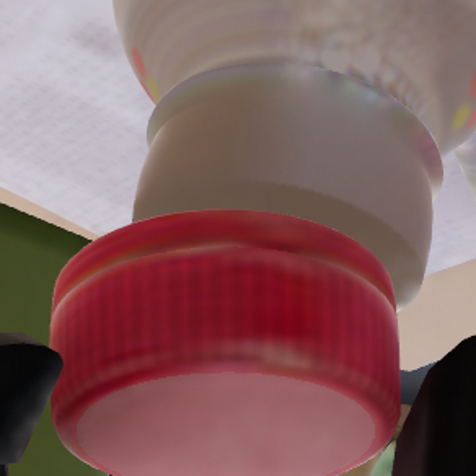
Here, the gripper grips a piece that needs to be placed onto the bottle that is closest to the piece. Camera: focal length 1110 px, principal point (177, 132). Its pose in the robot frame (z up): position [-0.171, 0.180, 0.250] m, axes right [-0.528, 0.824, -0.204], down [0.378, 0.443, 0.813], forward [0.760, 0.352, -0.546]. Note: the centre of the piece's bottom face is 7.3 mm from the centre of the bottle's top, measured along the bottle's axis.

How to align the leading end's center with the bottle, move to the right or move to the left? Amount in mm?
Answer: Right, 5.3 mm

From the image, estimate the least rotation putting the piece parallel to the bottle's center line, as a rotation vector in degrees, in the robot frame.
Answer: [7, 9, 0]

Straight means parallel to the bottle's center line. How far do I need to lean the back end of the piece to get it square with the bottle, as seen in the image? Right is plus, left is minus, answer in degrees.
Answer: -11°

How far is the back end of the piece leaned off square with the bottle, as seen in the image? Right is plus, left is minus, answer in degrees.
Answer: 11°

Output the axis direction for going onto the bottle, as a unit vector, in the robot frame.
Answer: [0.00, 0.00, -1.00]

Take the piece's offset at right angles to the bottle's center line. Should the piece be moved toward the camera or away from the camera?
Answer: away from the camera

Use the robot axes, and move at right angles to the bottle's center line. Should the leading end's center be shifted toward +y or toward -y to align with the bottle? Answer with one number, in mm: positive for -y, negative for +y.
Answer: -5.2

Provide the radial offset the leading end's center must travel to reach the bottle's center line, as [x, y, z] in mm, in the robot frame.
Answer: [-1.7, 5.2, 0.0]

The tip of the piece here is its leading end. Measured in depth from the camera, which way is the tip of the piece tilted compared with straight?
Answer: Away from the camera
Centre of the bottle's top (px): (273, 262)
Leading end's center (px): (222, 300)
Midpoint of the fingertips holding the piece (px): (225, 357)
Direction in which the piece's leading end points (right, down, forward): [0.01, -0.79, 0.61]
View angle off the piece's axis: 61 degrees
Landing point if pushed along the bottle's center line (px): (233, 249)
